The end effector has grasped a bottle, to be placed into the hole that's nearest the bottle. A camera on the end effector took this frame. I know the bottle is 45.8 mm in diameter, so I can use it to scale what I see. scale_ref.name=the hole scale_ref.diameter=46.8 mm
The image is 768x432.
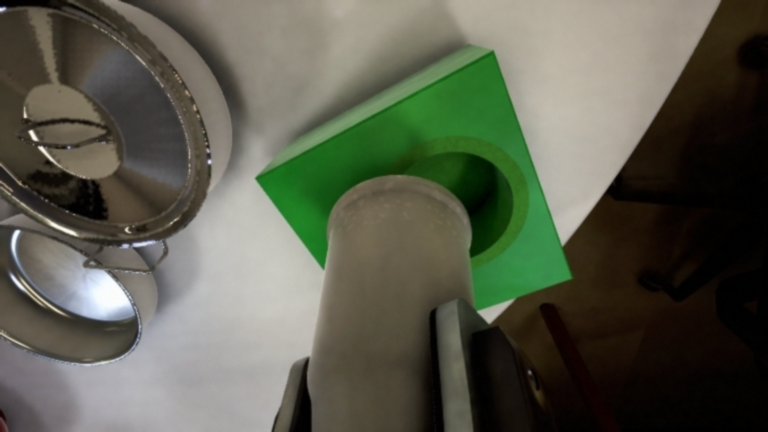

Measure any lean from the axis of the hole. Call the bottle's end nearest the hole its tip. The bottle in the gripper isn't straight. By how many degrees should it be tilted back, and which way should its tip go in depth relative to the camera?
12°, tip away from the camera
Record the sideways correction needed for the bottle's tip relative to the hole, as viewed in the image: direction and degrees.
Left, 3°
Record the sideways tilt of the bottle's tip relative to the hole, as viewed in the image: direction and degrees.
Right, 3°
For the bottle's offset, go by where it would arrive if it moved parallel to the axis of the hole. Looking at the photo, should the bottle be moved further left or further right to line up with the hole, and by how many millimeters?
Further right, 18.5 mm
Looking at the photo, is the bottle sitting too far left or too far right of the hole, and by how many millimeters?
Too far left, 18.5 mm
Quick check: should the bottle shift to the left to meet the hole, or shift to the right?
It should shift to the right.
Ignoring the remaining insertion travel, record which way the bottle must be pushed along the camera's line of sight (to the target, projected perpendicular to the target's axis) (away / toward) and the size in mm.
Away, 5.7 mm
